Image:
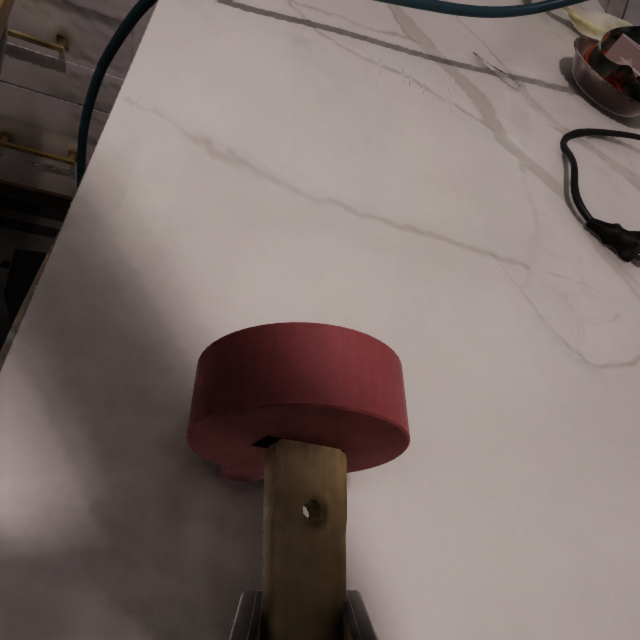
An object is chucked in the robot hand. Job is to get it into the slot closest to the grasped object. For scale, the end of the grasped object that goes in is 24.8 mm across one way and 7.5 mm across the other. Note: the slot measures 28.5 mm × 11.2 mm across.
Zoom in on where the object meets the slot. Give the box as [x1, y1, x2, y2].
[210, 380, 470, 640]
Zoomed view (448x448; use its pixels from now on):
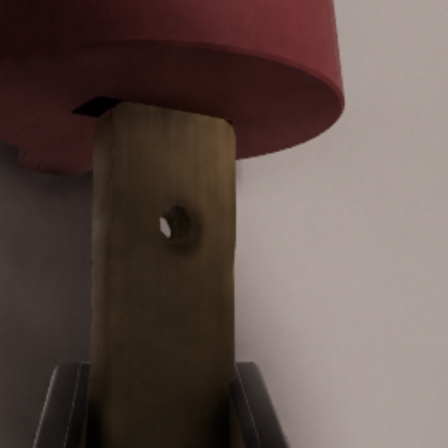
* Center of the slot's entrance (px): (153, 117)
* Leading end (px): (165, 114)
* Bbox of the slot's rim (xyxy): [69, 94, 234, 136]
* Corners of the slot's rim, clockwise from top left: (69, 112), (97, 94), (234, 121), (201, 136)
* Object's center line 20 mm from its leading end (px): (166, 232)
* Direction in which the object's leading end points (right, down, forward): [-0.02, -0.83, 0.56]
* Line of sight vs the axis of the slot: 72.5 degrees
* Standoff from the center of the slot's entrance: 0.3 mm
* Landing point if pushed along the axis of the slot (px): (165, 112)
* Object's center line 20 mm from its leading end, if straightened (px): (164, 233)
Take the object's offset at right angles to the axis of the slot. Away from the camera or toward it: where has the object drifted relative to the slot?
Toward it
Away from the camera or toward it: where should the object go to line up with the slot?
Away from it
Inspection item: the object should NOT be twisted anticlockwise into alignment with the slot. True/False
True
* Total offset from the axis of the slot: 3.6 mm
